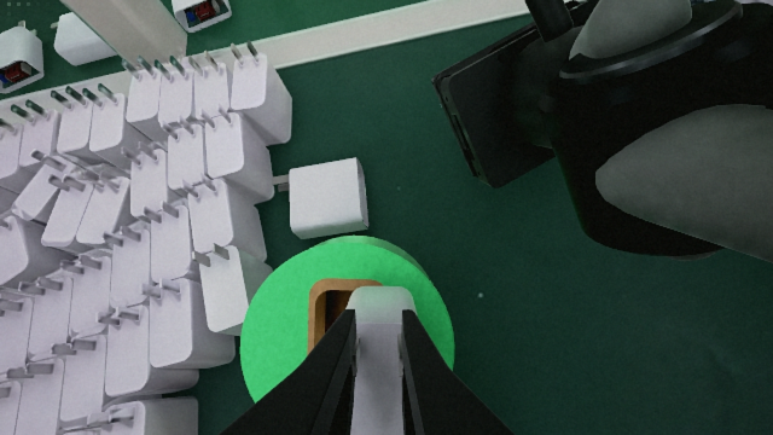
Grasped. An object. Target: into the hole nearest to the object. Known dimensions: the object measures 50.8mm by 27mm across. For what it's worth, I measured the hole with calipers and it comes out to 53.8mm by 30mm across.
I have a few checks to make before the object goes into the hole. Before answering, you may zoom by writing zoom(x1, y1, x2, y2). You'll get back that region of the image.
zoom(230, 195, 470, 435)
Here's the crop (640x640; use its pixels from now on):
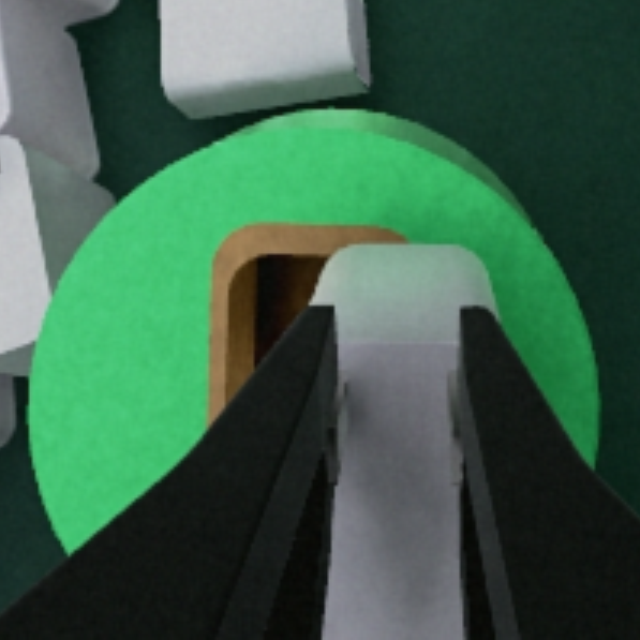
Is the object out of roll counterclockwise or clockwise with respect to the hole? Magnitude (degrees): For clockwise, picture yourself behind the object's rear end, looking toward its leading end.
Counterclockwise, 1°
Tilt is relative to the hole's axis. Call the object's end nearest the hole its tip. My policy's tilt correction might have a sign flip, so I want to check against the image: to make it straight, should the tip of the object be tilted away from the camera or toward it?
The tip should be tilted away from the camera.
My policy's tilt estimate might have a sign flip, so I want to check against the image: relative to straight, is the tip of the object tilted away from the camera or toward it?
The tip is tilted toward the camera.
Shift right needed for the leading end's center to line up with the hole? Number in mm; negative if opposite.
-14.4
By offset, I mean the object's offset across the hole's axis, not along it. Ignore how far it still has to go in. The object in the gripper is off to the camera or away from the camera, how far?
To the camera, 7.7 mm.
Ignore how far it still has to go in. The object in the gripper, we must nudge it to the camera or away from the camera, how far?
Away from the camera, 7.7 mm.
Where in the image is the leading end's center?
(404, 400)
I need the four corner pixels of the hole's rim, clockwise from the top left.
(229, 252), (407, 257), (397, 574), (220, 568)
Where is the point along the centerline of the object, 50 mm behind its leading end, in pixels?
(397, 558)
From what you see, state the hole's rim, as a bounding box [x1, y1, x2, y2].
[220, 252, 407, 574]
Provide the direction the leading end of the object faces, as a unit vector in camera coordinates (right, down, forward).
[0.00, -0.04, 1.00]
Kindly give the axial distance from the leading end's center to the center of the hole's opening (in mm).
8.7 mm
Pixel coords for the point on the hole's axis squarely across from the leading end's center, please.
(308, 432)
